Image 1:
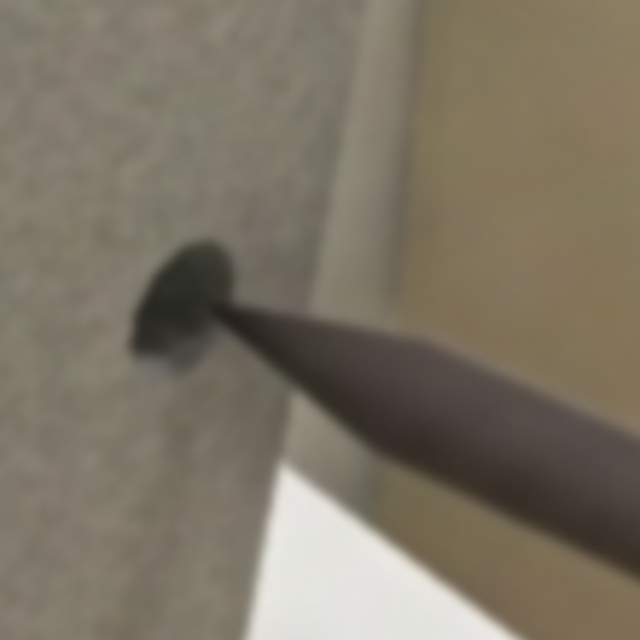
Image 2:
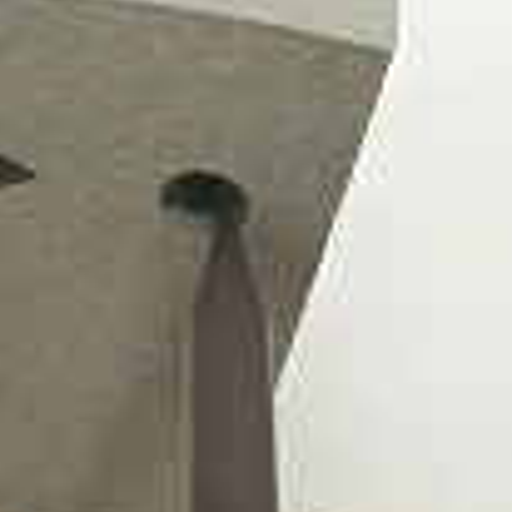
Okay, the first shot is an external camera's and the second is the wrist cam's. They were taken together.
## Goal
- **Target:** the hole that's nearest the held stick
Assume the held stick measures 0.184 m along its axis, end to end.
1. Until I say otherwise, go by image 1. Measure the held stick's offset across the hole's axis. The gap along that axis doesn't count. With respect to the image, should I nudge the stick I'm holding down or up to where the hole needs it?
down
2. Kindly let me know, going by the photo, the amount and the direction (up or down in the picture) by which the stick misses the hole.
Up, 1.1 mm
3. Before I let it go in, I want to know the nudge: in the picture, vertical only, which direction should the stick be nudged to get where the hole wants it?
Down
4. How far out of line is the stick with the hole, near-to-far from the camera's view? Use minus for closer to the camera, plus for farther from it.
+2.1 mm
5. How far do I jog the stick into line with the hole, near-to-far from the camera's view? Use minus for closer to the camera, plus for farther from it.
-2.1 mm
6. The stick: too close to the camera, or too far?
Too far
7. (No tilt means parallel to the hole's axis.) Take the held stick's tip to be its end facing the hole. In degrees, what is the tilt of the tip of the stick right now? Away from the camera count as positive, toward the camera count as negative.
-8°
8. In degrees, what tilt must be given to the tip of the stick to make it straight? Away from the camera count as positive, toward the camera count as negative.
+8°
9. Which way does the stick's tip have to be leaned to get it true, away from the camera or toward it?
Away
